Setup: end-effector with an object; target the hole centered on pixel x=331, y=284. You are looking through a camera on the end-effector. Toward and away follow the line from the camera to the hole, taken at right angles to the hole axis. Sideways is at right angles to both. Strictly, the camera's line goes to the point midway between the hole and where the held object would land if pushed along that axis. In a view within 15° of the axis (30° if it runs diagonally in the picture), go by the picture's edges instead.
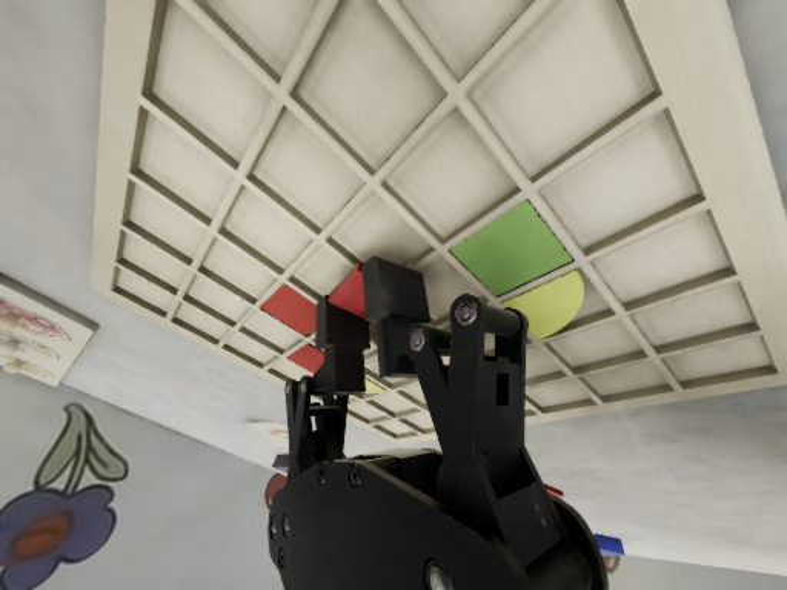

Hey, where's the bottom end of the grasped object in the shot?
[374, 294]
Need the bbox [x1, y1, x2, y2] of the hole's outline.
[286, 244, 378, 316]
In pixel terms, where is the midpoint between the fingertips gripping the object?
[364, 292]
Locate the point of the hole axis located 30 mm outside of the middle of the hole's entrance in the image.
[300, 347]
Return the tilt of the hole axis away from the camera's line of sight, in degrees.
49
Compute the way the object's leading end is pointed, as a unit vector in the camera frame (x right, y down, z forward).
[0.09, -0.82, 0.56]
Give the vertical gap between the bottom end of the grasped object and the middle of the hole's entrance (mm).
7.0
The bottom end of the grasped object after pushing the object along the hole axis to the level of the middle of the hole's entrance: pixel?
[378, 281]
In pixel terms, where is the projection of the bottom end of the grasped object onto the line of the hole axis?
[325, 297]
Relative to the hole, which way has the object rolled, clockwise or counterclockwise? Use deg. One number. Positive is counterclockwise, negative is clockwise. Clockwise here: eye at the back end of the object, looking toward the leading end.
8
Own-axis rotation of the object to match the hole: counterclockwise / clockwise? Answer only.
Clockwise
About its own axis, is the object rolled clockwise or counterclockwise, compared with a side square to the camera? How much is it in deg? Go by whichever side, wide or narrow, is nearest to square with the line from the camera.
26 degrees clockwise
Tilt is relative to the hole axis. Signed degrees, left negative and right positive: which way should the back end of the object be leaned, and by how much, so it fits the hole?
-8°
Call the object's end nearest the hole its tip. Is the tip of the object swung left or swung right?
It's swung left.
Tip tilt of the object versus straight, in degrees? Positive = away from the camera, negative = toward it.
-8°
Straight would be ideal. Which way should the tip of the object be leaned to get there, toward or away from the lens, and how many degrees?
Away from the lens, 8°
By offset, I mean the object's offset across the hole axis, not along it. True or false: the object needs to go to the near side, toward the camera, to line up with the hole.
False
